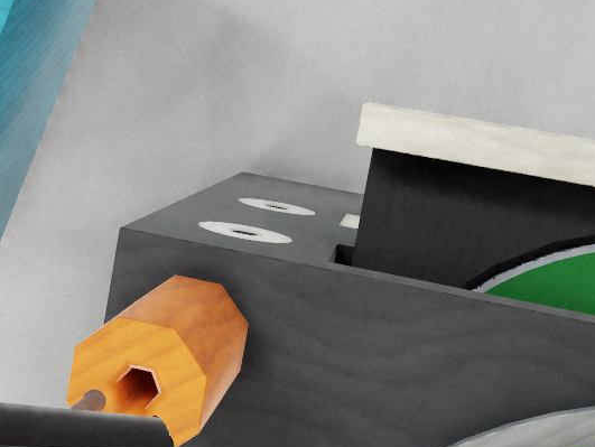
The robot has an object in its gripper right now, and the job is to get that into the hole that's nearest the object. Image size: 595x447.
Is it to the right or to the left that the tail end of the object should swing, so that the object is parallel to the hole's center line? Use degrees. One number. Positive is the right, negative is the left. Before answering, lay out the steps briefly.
Leading end at (98, 398)
10 mm back along its center line: (76, 416)
If it were straight, that would be at (79, 415)
The difference has a component of 3.9 px to the left
At about 6.64 px/mm, that's 3.9 / 6.64 = 0.6 mm
Its tail end leans asin(0.6 / 10) = 3° that way, so its leading end points to the right
Final answer: 3

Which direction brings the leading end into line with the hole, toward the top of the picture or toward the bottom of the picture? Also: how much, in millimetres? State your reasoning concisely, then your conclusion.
Leading end at (98, 398), hole at (135, 389)
Gap along the axis ≈ 7.2 mm
Pushed straight in, it lands at (109, 386)
Its miss has a component of 1.3 px toward the top of the picture
Scale that way ≈ 6.22 px/mm
Offset = 1.3 / 6.22 = 0.2 mm
Final answer: down, 0.2 mm

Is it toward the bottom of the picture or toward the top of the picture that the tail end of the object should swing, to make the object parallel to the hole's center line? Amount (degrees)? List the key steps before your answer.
Leading end at (98, 398)
10 mm back along its center line: (76, 416)
If it were straight, that would be at (79, 415)
The difference has a component of 1.0 px toward the bottom of the picture
At about 6.78 px/mm, that's 1.0 / 6.78 = 0.1 mm
Its tail end leans asin(0.1 / 10) = 1° that way, so its leading end points toward the top of the picture
Final answer: up, 1 degree
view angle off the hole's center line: 19 degrees
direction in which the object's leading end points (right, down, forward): [0.31, -0.08, 0.95]
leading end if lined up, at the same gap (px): (124, 401)
